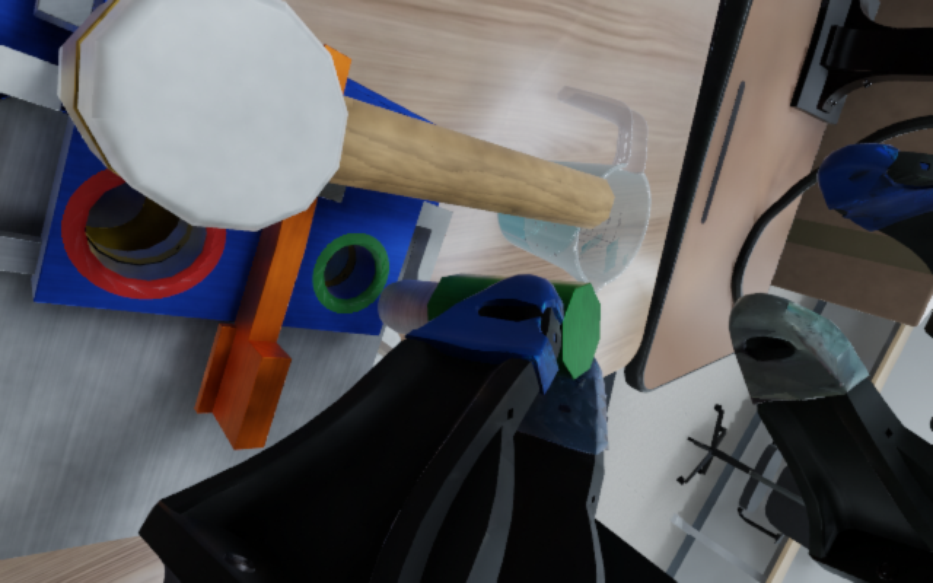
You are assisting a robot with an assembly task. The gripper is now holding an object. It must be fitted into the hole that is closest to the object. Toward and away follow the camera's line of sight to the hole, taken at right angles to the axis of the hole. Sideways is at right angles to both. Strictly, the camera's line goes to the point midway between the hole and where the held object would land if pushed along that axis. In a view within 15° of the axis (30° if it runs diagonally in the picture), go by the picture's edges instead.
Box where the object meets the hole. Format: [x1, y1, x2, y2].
[260, 200, 470, 410]
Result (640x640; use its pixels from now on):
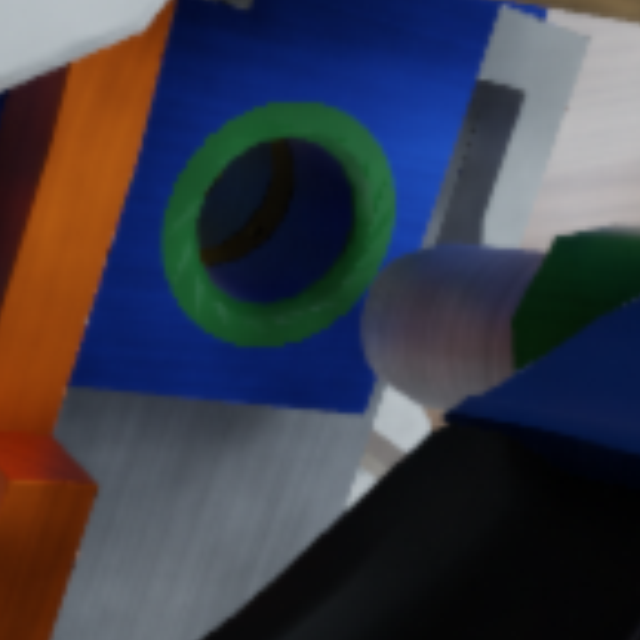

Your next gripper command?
Swing the object's tail end 17° toward the bottom of the picture and 3° toward the viewer, pivoting on its leading end. Shift the object 1 mm toward the top of the picture and 11 mm toward the viewer. Then guide it straight in.
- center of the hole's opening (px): [284, 226]
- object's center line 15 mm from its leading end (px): [519, 336]
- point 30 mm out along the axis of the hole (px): [445, 325]
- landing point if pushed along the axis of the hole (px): [347, 282]
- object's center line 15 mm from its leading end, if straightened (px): [495, 374]
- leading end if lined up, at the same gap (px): [346, 264]
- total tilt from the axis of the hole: 17°
